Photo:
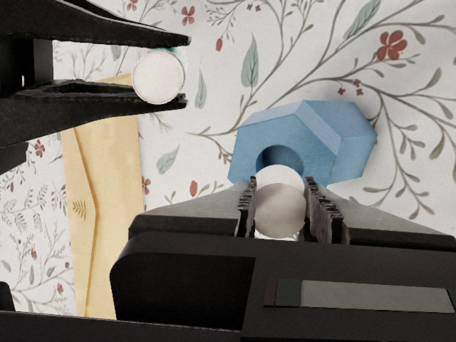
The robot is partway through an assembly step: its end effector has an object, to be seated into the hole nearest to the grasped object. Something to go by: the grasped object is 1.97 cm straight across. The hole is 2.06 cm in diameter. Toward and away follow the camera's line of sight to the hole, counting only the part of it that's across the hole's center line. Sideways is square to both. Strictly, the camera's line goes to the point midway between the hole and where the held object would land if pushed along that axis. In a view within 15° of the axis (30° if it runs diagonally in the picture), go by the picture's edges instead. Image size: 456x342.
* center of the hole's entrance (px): (279, 168)
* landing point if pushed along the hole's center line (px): (290, 164)
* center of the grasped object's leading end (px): (277, 190)
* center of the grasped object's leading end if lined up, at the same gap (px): (264, 194)

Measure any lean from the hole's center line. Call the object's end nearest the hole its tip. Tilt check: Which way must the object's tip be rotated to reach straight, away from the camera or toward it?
The tip must be rotated 8° toward the camera.

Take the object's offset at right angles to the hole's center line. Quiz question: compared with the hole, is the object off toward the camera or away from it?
Toward it

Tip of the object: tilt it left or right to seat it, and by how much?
Right by 9°

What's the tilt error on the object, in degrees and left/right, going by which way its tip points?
9° left
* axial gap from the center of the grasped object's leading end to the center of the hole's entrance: 28 mm
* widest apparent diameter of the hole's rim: 49 px
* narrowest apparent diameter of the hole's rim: 45 px

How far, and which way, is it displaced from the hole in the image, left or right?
3 mm right

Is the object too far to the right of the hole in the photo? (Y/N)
Y
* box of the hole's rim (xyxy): [255, 144, 303, 190]
